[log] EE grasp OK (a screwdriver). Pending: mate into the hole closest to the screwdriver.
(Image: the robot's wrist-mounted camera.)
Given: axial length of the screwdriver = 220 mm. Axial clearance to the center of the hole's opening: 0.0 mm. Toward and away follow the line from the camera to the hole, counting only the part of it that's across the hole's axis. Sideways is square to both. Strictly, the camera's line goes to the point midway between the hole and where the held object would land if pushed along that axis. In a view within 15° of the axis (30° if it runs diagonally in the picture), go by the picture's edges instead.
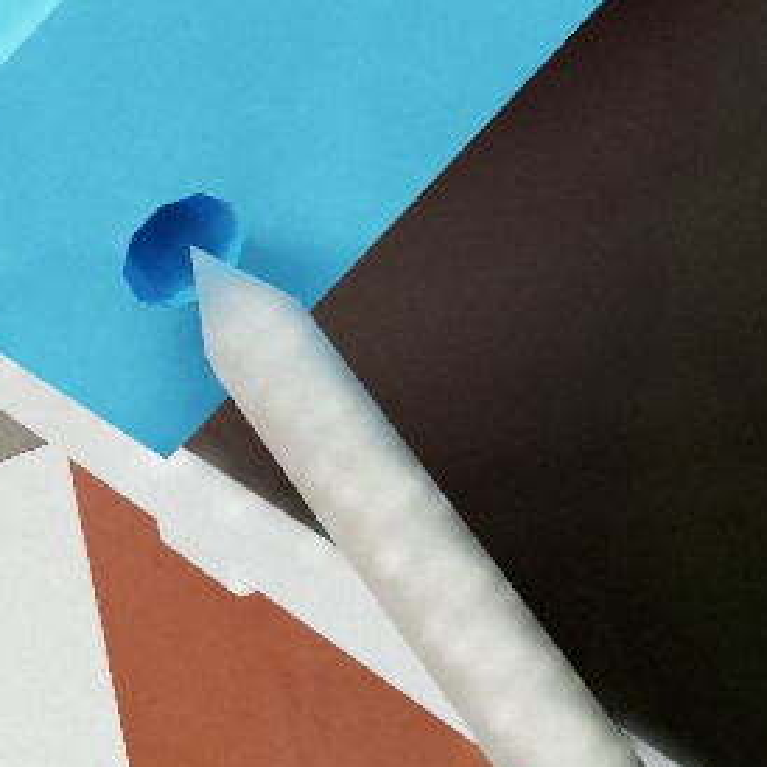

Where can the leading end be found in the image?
[189, 244]

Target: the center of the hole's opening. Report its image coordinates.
[184, 251]

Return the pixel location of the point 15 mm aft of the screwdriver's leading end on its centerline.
[363, 484]

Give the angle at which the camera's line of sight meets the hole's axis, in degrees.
44

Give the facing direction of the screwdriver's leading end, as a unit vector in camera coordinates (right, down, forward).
[-0.54, -0.67, 0.50]

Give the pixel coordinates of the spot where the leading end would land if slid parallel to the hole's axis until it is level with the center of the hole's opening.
[189, 244]

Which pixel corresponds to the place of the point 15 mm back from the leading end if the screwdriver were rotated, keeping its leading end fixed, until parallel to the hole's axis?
[359, 442]

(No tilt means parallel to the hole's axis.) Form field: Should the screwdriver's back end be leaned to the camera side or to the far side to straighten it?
The back end should be leaned 9° to the camera side.

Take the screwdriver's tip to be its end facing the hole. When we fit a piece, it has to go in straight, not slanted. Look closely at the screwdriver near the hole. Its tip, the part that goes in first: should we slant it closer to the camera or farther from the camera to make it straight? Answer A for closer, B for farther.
B

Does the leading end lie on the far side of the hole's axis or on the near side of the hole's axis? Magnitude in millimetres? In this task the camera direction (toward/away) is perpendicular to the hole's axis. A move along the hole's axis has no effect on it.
0.2 mm to the near side

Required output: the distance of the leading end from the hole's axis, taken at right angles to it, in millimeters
0.4
